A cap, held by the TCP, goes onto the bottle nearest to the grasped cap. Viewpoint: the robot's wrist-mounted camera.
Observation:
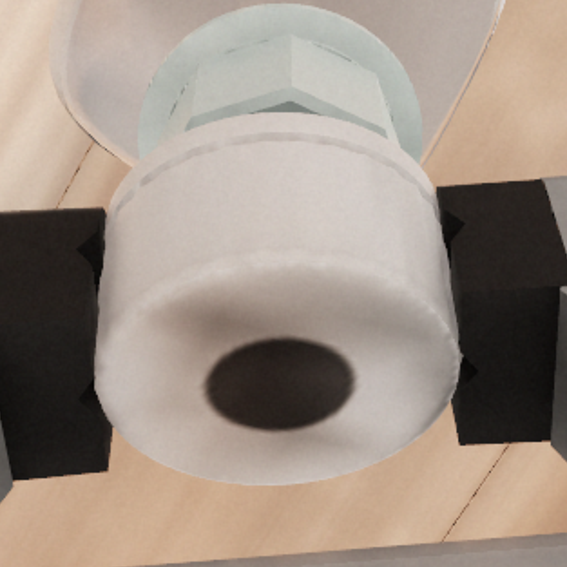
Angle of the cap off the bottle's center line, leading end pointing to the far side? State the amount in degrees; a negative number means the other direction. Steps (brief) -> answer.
If it were straight, the cap would be seen about 29° from end-on
It's seen about 48° from end-on
Its rear end leans 48 - 29 = 19° to the far side, so its leading end points to the near side
=> -19
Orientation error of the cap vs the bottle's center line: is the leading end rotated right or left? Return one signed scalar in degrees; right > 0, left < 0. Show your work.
Leading end at (274, 231)
10 mm back along its center line: (277, 316)
If it were straight, that would be at (273, 288)
The difference has a component of 4.0 px right
At about 11.34 px/mm, that's 4.0 / 11.34 = 0.4 mm
Its rear end leans asin(0.4 / 10) = 2° that way, so its leading end points left
=> -2
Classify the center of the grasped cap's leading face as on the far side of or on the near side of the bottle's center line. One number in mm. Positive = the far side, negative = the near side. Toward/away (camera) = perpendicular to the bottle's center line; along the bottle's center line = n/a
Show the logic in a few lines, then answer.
Leading end at (274, 231), bottle at (281, 208)
Gap along the axis ≈ 5.1 mm
Pushed straight on, it lands at (274, 205)
Its miss has a component of 3.4 px to the near side
Scale that way ≈ 9.07 px/mm
Offset = 3.4 / 9.07 = 0.4 mm
=> -0.4
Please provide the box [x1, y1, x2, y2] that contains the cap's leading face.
[104, 108, 439, 337]
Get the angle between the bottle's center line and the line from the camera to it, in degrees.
29°
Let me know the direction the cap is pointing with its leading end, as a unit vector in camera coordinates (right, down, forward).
[-0.08, -0.61, 0.79]
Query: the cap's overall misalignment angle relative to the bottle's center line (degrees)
19°
